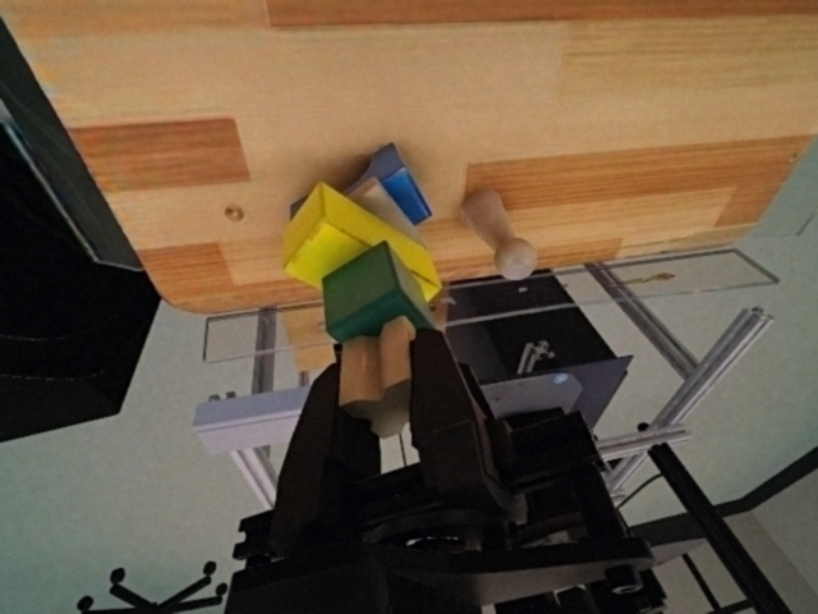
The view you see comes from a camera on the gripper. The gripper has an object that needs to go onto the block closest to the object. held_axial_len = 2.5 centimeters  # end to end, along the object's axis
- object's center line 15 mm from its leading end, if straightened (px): (399, 384)
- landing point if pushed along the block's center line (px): (390, 342)
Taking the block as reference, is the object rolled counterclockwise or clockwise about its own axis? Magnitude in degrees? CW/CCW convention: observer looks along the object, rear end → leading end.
counterclockwise, 1.3 deg
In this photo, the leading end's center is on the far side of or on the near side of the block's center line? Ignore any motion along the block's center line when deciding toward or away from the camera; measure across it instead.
far side
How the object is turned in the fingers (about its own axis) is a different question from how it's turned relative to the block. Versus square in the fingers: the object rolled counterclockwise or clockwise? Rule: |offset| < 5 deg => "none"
none
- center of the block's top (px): (385, 334)
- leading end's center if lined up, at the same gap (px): (386, 342)
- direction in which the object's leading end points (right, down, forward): [-0.06, -0.69, 0.72]
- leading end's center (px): (391, 349)
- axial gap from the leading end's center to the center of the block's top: 0.0033 m
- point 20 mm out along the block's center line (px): (395, 381)
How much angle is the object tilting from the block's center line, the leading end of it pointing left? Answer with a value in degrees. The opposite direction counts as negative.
-8.3
